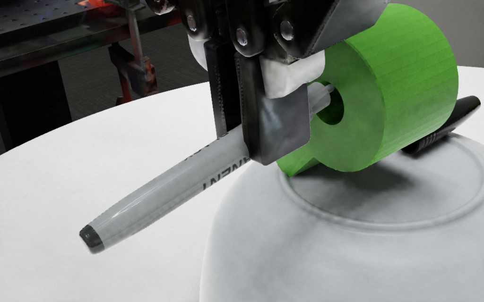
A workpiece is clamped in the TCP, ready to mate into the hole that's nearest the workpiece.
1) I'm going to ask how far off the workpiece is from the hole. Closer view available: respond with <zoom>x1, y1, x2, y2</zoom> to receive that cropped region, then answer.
<zoom>260, 0, 420, 160</zoom>
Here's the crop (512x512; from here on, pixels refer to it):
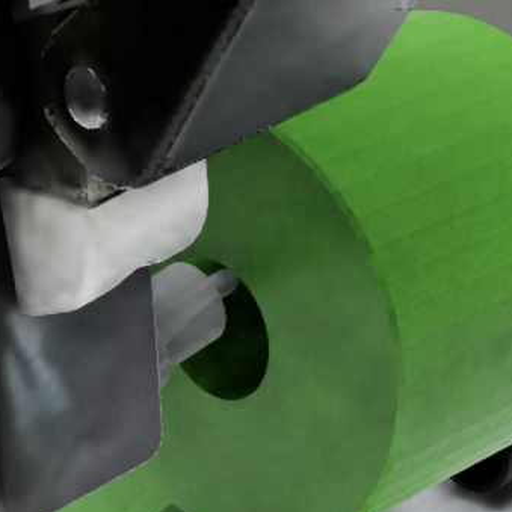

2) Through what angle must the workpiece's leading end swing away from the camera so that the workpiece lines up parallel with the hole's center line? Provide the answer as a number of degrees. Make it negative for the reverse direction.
3

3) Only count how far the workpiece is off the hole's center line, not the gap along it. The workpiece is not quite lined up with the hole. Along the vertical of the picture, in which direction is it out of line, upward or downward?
Upward

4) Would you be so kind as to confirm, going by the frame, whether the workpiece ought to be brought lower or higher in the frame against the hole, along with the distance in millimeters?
Lower, 5 mm

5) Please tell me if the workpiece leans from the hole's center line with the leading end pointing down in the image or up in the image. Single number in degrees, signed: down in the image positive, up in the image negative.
-8

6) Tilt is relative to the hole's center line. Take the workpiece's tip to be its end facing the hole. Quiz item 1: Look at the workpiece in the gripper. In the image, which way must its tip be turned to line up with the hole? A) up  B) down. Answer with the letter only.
B

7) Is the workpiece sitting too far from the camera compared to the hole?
No
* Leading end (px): x=234, y=275
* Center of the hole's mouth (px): x=214, y=329
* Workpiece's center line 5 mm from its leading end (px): x=203, y=295
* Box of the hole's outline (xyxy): [162, 257, 268, 399]
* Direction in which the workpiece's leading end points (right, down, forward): [0.75, -0.48, 0.46]

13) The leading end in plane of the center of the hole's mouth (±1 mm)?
Yes
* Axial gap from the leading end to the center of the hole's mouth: 1 mm
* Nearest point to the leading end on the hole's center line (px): x=209, y=331
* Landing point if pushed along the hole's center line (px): x=239, y=273
